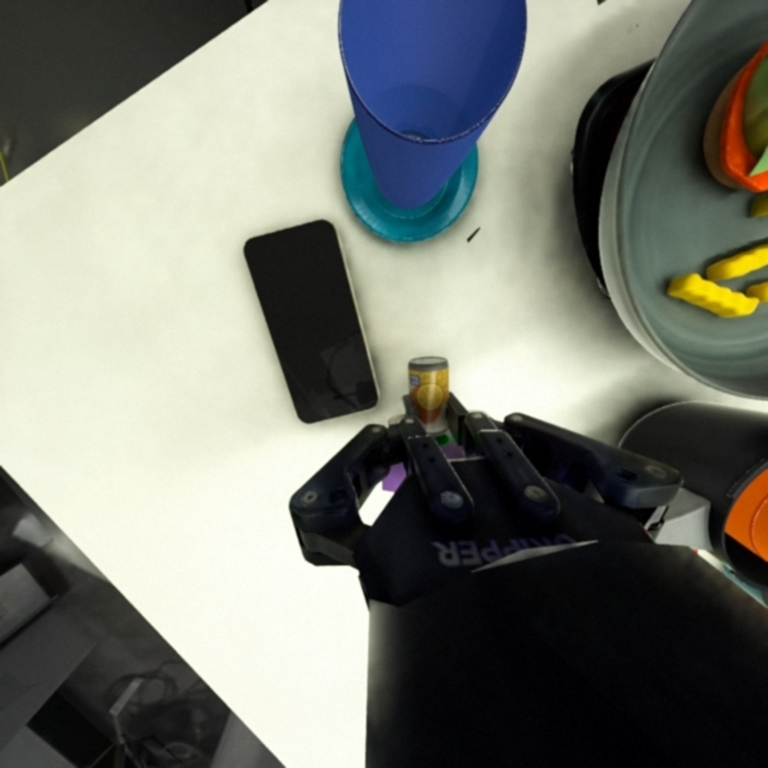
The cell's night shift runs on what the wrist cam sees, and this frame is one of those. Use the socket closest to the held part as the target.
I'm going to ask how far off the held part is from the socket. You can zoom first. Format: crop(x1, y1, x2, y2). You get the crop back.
crop(350, 330, 480, 460)
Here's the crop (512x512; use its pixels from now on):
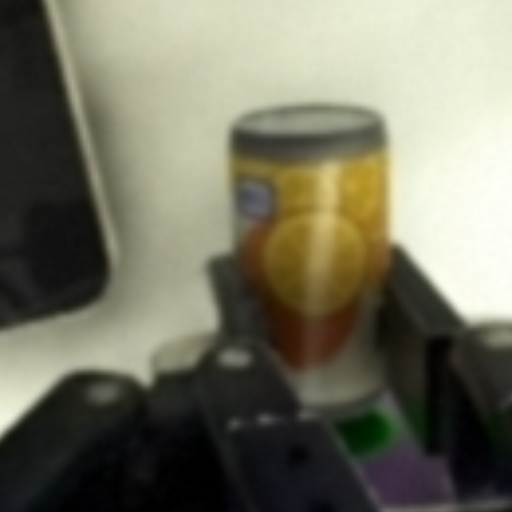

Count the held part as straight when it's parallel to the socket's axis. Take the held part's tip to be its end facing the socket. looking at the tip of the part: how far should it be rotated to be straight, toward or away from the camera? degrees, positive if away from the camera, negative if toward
-6.6°

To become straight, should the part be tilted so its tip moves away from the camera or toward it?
It should be tilted so its tip moves toward the camera.

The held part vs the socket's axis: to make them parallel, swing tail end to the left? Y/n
no
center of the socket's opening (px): [310, 420]
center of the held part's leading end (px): [312, 387]
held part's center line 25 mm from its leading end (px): [310, 261]
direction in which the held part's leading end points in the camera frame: [0.07, 0.96, 0.28]
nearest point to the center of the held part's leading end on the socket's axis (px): [311, 386]
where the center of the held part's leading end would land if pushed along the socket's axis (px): [310, 420]
